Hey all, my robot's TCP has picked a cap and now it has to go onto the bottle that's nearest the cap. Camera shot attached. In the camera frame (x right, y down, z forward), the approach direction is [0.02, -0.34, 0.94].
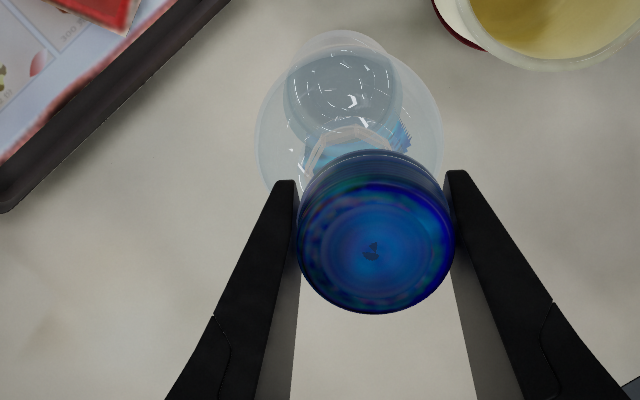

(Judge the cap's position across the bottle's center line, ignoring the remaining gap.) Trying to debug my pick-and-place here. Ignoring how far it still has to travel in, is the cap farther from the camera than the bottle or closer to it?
Closer
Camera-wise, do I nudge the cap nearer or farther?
farther
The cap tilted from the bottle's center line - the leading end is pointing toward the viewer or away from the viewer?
Toward
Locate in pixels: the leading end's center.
(371, 216)
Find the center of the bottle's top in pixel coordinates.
(352, 180)
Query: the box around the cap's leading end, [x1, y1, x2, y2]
[299, 147, 445, 277]
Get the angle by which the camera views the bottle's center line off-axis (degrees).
18
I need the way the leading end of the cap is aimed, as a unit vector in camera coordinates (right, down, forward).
[0.04, -0.44, 0.90]
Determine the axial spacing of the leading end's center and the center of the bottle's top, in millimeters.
34.3
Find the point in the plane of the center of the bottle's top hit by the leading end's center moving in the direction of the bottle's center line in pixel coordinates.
(363, 171)
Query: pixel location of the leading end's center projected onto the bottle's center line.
(358, 227)
